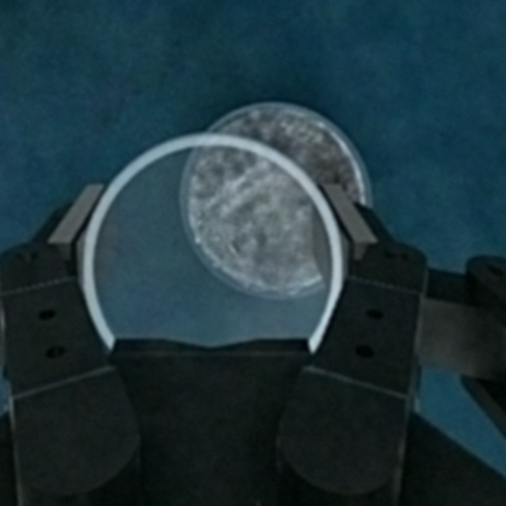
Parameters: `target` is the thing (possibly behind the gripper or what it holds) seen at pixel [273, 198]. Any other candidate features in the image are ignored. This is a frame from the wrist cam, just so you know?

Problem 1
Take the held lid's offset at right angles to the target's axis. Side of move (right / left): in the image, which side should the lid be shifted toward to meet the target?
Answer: Right
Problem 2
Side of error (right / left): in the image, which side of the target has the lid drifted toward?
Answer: Left
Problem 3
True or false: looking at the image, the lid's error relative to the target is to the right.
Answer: False
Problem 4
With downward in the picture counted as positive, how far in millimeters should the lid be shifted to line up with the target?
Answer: -9.2 mm
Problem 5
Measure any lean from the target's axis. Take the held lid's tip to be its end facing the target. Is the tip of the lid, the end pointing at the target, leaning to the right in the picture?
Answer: No
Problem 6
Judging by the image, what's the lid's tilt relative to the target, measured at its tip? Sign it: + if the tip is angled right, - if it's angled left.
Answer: -7°
